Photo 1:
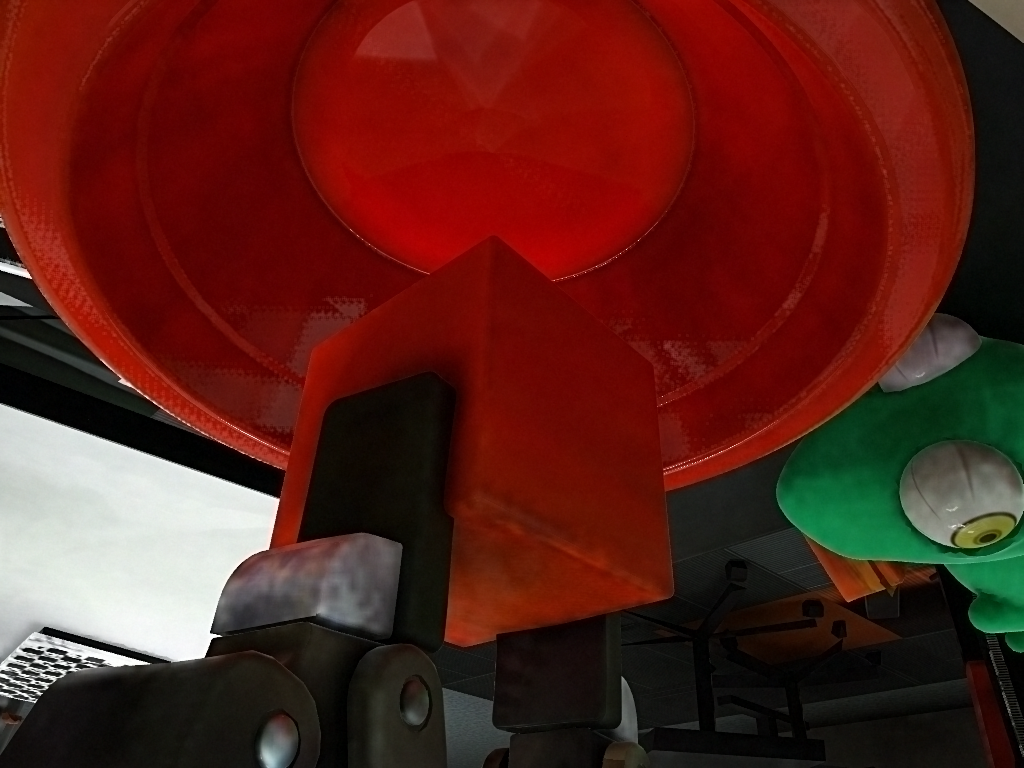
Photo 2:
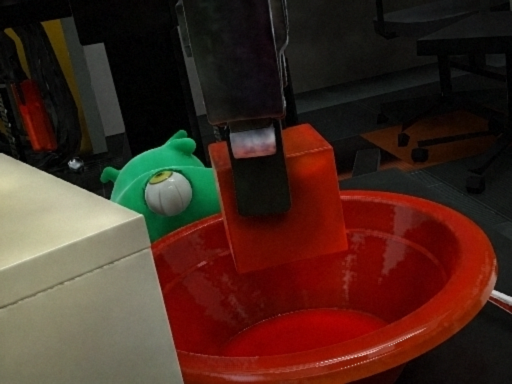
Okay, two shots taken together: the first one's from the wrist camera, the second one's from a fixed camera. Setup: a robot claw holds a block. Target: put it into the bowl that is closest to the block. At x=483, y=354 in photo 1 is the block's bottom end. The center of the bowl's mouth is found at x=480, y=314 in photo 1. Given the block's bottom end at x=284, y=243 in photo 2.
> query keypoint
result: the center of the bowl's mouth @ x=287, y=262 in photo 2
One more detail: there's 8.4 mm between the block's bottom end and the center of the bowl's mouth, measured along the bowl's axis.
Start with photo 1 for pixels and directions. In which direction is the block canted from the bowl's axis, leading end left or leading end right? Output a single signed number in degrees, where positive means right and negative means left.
-1
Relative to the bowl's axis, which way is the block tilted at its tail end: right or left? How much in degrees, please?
1 degree right
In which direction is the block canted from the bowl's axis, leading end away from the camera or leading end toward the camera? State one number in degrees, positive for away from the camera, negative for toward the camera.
0
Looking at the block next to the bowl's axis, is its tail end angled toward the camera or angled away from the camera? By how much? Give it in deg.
0 degrees
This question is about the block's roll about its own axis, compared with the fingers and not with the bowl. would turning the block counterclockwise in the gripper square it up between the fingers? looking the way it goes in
no
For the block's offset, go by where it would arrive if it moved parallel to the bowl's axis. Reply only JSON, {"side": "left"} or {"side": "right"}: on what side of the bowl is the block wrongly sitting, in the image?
{"side": "right"}
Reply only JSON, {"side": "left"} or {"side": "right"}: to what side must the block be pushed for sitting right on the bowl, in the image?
{"side": "left"}
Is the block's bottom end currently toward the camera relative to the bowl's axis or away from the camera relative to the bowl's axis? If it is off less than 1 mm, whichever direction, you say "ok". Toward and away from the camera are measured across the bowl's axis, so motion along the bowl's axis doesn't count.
Away
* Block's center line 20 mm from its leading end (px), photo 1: x=478, y=445
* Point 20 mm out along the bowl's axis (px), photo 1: x=473, y=399
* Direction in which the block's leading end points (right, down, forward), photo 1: [0.03, -0.82, 0.57]
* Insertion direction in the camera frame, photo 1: [0.04, -0.82, 0.57]
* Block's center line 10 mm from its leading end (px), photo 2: x=280, y=223
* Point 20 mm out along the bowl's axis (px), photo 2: x=280, y=221
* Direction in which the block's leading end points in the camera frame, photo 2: [0.18, 0.93, 0.31]
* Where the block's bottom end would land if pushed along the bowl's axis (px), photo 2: x=287, y=260
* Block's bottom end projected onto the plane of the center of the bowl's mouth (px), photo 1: x=486, y=320
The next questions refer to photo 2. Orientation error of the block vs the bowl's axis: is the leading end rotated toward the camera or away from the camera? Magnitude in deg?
1 degree toward
